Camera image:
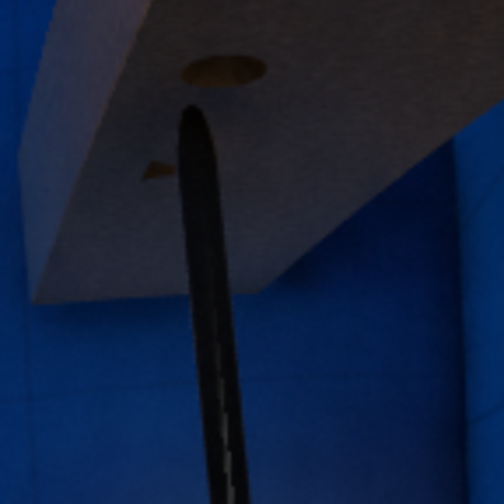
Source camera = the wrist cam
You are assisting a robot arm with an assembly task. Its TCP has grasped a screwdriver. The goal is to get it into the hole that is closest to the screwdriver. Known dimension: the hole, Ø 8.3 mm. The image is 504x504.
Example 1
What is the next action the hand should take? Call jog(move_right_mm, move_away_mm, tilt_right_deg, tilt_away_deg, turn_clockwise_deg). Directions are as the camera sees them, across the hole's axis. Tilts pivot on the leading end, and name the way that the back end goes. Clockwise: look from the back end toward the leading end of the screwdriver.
jog(3.5, -3.9, 0, -2, 0)
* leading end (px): x=191, y=106
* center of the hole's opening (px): x=224, y=71
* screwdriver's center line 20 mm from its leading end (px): x=208, y=282
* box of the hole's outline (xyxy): [180, 55, 267, 87]
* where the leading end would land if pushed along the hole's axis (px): x=189, y=89
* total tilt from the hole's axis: 2°
